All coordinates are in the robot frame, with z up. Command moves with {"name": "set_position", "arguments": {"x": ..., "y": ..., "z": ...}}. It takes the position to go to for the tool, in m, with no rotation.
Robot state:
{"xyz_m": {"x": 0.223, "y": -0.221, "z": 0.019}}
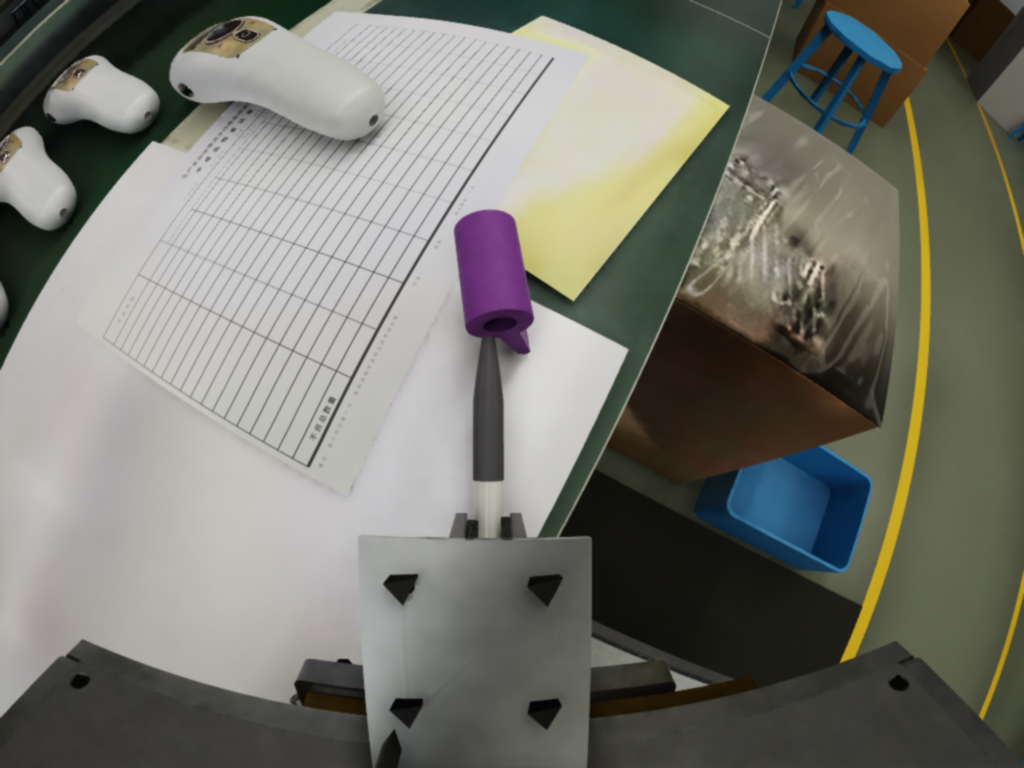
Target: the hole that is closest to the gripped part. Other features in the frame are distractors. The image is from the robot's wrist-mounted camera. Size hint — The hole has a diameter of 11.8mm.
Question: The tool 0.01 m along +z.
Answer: {"name": "set_position", "arguments": {"x": 0.223, "y": -0.221, "z": 0.029}}
